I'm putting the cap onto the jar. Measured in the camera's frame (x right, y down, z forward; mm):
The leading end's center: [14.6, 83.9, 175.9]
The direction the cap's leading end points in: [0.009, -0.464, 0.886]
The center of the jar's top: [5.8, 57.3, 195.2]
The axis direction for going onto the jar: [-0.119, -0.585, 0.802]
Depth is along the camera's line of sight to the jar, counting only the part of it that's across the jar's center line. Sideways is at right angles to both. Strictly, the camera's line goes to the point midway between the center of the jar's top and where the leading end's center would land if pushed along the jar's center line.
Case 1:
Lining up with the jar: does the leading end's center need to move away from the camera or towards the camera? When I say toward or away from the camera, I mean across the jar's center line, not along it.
towards
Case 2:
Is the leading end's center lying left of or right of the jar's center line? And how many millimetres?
right, 4 mm
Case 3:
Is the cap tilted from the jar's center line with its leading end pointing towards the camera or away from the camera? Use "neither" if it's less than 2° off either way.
away
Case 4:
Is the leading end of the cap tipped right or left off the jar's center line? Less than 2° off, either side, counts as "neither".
right
